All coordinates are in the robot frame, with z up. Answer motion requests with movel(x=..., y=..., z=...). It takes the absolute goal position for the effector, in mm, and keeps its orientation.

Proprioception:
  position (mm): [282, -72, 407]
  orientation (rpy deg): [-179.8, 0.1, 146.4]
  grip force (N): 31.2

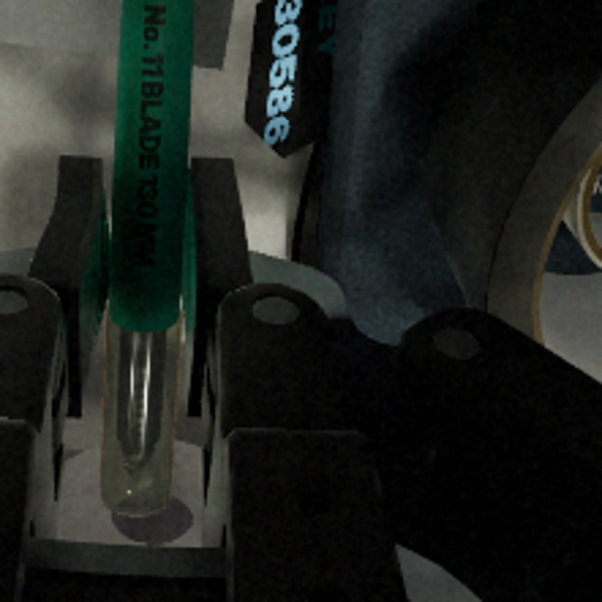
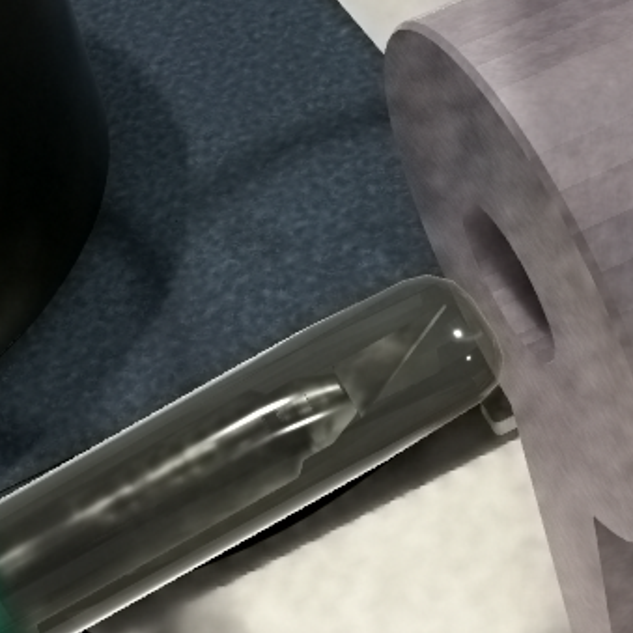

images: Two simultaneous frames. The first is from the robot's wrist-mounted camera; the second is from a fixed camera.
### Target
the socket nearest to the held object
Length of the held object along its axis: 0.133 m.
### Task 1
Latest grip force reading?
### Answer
31.2 N
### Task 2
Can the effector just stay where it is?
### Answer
movel(x=282, y=-72, z=407)
